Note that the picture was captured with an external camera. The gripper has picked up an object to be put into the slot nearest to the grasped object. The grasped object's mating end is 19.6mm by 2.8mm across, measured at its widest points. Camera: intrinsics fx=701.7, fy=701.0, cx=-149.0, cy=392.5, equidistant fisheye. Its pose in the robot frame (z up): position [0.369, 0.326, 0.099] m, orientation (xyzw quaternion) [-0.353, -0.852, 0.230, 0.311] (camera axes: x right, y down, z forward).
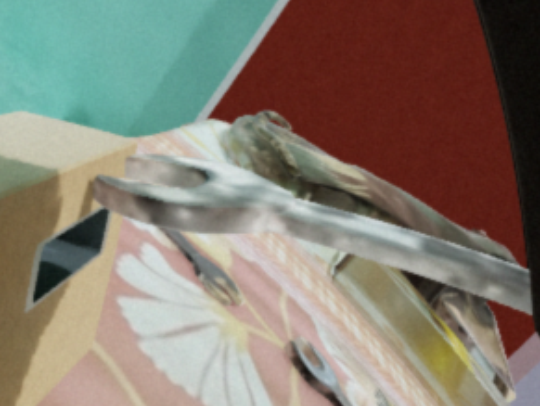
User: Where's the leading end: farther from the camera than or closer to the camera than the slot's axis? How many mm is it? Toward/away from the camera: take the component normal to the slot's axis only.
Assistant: 6 mm closer
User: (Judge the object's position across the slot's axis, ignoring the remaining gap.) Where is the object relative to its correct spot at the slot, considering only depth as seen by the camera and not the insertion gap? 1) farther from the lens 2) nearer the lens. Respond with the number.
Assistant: 2
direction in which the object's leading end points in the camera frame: [-0.71, -0.32, 0.63]
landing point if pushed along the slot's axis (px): [83, 166]
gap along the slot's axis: 4 mm
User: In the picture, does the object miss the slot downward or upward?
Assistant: It misses upward in the picture.
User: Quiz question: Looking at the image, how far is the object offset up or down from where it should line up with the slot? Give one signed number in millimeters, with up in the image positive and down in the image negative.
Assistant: +10 mm
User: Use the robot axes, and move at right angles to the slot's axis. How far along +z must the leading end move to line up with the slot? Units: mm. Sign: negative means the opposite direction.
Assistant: -10
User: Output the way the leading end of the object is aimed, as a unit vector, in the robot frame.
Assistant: [-0.19, -0.84, -0.51]
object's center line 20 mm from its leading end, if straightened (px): [277, 230]
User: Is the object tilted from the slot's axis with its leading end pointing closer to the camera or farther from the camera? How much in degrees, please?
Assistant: 9° farther
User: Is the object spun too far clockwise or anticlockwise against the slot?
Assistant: anticlockwise
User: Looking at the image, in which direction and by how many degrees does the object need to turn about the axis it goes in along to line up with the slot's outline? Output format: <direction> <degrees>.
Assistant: clockwise 7
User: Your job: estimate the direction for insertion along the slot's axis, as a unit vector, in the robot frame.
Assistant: [-0.07, -0.91, -0.40]
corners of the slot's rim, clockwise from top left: [42, 245], [110, 203], [100, 252], [31, 304]
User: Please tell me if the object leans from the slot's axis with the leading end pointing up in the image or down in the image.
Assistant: down
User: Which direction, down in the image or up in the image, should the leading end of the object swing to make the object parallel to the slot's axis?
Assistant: up
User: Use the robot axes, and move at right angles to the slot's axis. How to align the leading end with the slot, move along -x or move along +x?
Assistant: -x
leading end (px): [111, 174]
